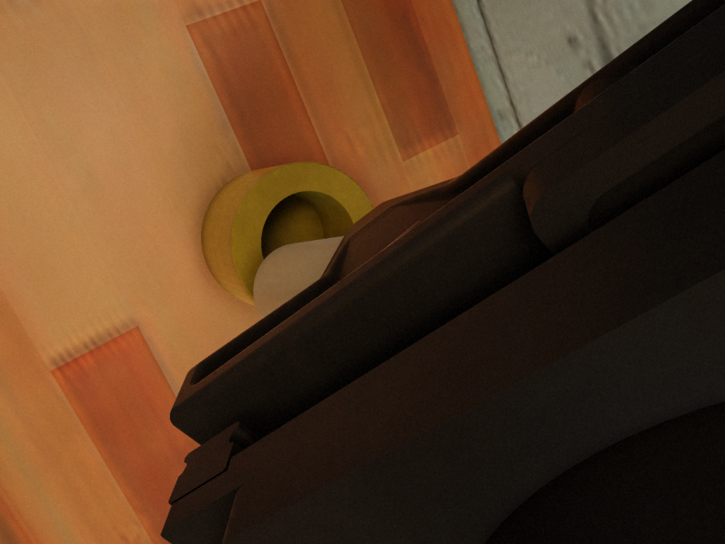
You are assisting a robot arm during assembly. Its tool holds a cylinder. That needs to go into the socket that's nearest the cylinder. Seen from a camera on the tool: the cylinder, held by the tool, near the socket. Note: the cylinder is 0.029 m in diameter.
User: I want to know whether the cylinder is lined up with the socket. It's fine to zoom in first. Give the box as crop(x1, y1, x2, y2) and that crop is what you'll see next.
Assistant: crop(160, 140, 470, 450)
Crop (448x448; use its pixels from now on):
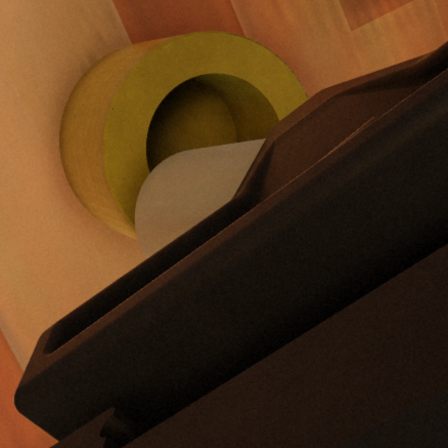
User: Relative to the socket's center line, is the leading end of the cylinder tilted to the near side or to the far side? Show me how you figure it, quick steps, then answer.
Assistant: If it were straight, the cylinder would be seen about 22° from end-on
It's seen about 25° from end-on
Its back end leans 25 - 22 = 3° to the far side, so its leading end points to the near side
Answer: near side
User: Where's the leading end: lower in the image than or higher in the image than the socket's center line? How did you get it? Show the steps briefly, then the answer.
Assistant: Leading end at (198, 217), socket at (217, 147)
Gap along the axis ≈ 4.3 mm
Pushed straight in, it lands at (191, 215)
Its miss has a component of 71.7 px toward the bottom of the picture
Scale that way ≈ 4.61 px/mm
Offset = 71.7 / 4.61 = 15.6 mm
Answer: lower
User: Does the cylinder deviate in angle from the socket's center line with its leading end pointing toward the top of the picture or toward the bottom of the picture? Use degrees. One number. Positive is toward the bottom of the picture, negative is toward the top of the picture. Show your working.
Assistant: Leading end at (198, 217)
10 mm back along its center line: (219, 217)
If it were straight, that would be at (216, 223)
The difference has a component of 5.8 px toward the top of the picture
At about 4.93 px/mm, that's 5.8 / 4.93 = 1.2 mm
Its back end leans asin(1.2 / 10) = 7° that way, so its leading end points toward the bottom of the picture
Answer: 7
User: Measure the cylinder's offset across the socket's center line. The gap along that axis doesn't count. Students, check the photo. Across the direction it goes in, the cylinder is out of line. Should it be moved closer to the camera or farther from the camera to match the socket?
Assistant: Farther
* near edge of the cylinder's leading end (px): (135, 205)
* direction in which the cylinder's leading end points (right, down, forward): [-0.50, 0.02, 0.86]
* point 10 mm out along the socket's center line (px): (235, 149)
